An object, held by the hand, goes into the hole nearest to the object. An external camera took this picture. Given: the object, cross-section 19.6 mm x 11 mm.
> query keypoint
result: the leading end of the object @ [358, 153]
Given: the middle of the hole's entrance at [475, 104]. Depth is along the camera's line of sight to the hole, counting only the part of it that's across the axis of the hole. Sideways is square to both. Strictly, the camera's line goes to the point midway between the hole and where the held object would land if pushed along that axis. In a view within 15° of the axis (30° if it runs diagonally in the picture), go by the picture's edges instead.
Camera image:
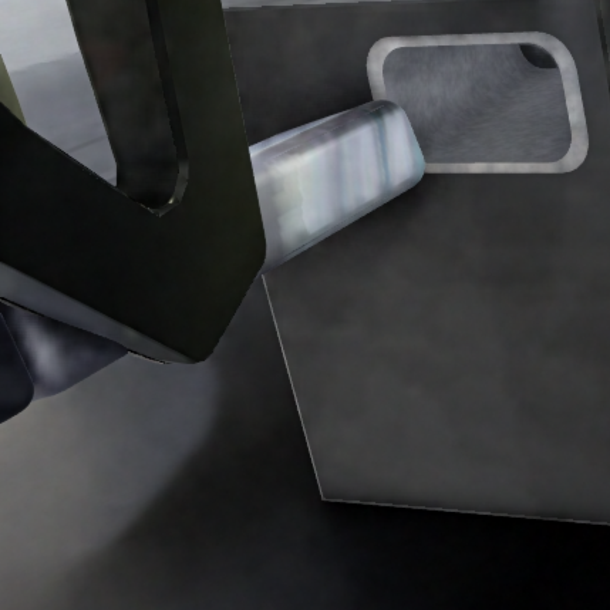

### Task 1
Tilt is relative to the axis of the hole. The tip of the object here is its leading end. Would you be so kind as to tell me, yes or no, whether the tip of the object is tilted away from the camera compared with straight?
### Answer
Yes
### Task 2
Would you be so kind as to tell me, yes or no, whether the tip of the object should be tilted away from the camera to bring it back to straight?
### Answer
No
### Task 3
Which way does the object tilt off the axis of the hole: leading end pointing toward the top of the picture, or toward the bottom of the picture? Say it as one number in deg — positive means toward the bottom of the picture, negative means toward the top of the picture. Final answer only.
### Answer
+5
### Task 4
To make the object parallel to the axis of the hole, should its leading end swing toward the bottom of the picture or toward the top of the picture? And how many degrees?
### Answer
up, 5°
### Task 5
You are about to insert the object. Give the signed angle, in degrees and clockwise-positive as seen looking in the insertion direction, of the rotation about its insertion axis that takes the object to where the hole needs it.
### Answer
+15°
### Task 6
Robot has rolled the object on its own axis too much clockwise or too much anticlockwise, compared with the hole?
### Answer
anticlockwise
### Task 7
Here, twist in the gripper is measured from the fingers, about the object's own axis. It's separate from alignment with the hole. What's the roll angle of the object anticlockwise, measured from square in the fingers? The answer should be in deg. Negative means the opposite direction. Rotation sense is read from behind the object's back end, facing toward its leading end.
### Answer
+14
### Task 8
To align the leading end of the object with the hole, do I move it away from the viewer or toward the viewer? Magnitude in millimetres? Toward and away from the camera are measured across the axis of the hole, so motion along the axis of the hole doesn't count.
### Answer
toward, 15 mm
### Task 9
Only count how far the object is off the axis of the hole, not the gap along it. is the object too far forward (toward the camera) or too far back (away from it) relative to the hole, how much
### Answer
too far back, 15 mm
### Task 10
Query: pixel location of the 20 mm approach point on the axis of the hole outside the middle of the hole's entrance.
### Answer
[389, 171]
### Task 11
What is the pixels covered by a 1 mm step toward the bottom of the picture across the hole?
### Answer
8.6
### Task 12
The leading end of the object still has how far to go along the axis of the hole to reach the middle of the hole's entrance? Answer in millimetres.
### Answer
4 mm
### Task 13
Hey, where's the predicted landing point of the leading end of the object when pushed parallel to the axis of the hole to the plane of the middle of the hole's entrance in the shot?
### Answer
[373, 142]
